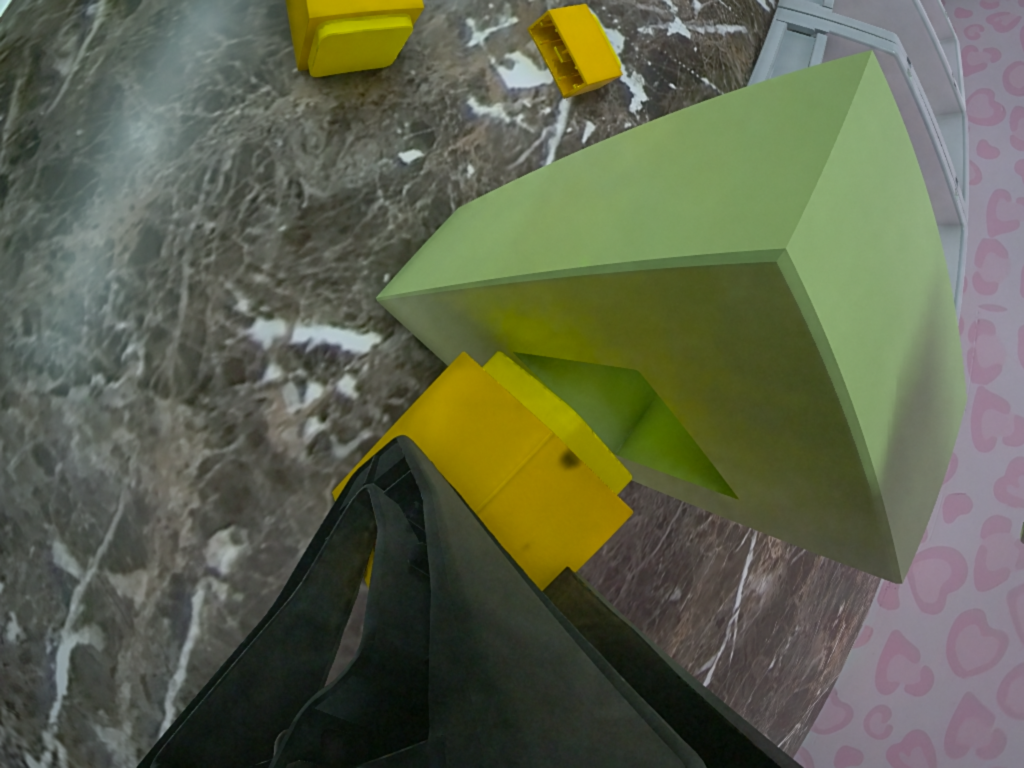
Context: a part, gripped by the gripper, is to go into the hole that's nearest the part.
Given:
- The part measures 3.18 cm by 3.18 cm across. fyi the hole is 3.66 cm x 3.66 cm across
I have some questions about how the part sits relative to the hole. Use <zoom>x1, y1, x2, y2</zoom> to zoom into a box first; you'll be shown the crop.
<zoom>280, 150, 830, 700</zoom>
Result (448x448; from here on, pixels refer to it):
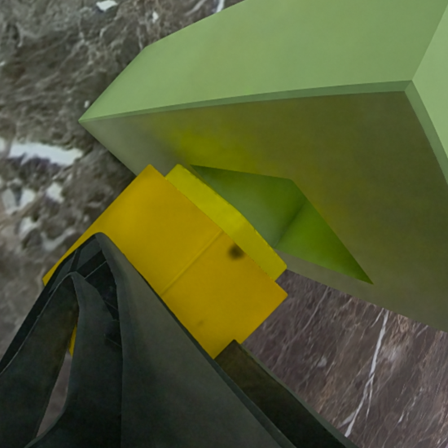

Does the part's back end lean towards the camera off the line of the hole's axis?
No

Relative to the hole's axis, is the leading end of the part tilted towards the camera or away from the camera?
Towards

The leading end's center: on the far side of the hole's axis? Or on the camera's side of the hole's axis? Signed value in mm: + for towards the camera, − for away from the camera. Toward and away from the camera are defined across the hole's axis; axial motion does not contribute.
-2.1

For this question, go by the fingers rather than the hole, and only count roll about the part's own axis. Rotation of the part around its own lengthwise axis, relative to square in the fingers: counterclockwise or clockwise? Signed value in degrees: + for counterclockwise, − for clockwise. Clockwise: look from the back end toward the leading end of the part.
-13

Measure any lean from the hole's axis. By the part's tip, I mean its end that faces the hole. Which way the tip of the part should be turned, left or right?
It should be turned to the left.

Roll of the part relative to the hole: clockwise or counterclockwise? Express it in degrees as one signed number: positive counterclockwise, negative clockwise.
-14

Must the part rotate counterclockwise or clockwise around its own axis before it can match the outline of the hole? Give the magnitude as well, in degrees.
14° counterclockwise
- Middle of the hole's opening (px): [279, 222]
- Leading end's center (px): [233, 215]
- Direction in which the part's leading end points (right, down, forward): [0.69, -0.72, 0.04]
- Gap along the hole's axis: 4.3 mm
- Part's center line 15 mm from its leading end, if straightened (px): [194, 267]
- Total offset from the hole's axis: 10.0 mm
